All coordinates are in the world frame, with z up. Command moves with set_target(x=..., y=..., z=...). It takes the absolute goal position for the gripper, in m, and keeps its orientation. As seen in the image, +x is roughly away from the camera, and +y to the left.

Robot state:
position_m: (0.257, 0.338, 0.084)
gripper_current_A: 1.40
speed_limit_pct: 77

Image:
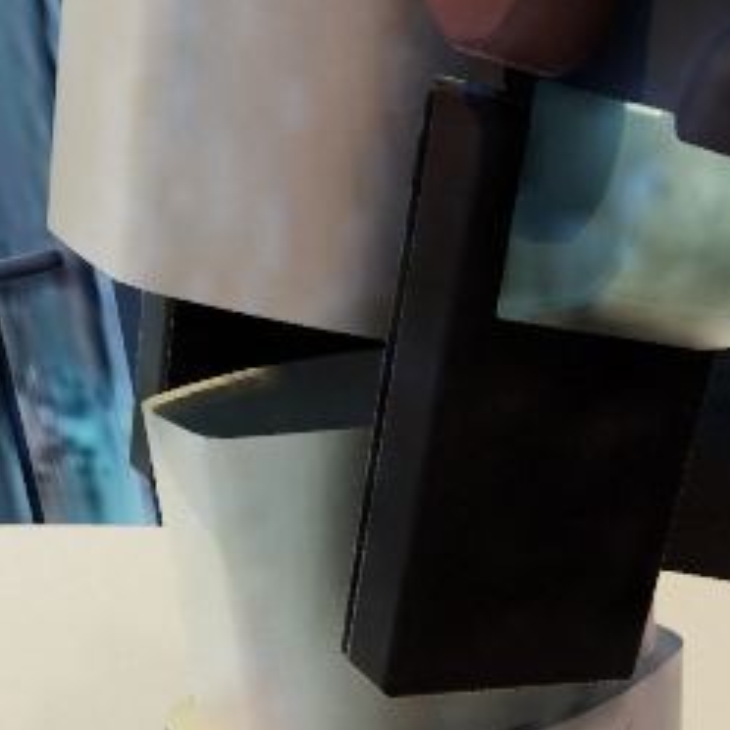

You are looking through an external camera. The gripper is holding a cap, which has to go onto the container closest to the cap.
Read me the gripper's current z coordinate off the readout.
0.084 m

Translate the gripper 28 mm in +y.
set_target(x=0.257, y=0.366, z=0.084)

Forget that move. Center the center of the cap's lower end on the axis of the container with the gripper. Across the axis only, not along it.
set_target(x=0.259, y=0.337, z=0.084)
